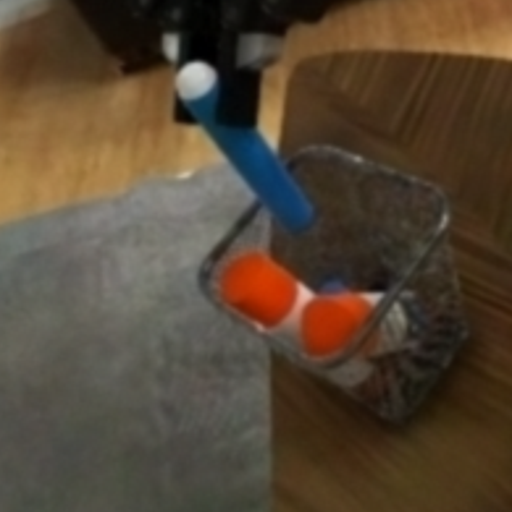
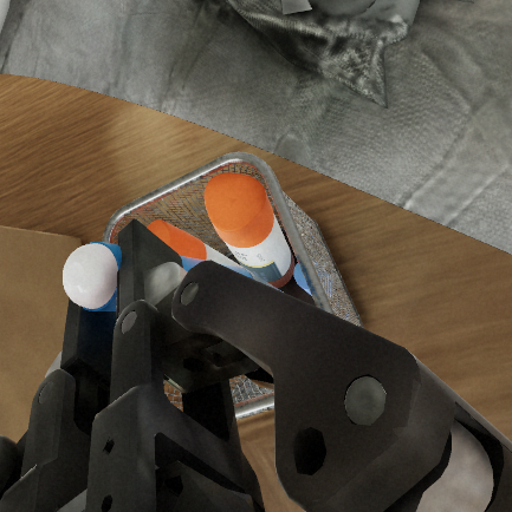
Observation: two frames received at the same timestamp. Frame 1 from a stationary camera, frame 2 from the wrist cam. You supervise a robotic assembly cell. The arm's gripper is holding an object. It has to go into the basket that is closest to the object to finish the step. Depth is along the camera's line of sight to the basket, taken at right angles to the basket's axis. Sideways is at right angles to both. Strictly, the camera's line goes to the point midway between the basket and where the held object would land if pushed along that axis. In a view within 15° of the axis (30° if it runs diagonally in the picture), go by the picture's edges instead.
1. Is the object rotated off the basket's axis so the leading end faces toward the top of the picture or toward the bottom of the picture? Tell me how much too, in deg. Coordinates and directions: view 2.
Down, 1 deg
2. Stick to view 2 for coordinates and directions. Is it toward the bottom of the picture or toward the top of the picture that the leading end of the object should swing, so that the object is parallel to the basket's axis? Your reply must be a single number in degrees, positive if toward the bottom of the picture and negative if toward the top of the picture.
-1
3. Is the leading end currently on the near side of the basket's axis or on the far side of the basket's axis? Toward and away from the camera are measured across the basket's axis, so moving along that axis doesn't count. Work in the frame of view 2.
Near side
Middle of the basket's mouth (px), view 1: [315, 244]
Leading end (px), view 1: [296, 218]
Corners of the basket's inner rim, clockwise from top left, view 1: [305, 143], [451, 202], [328, 370], [192, 282]
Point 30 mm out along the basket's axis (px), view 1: [289, 207]
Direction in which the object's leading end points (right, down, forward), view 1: [0.48, 0.61, 0.63]
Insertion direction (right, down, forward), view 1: [0.47, 0.62, 0.64]
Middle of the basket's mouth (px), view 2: [203, 285]
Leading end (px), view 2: [236, 288]
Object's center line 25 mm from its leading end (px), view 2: [209, 285]
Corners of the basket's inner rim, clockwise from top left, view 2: [102, 225], [252, 149], [345, 371], [149, 433]
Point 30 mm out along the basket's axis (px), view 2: [167, 283]
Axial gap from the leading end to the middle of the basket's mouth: 2.7 mm
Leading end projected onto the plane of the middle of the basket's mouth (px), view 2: [239, 288]
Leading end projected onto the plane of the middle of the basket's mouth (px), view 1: [299, 221]
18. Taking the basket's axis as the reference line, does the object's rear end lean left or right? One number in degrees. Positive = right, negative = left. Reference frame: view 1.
-1
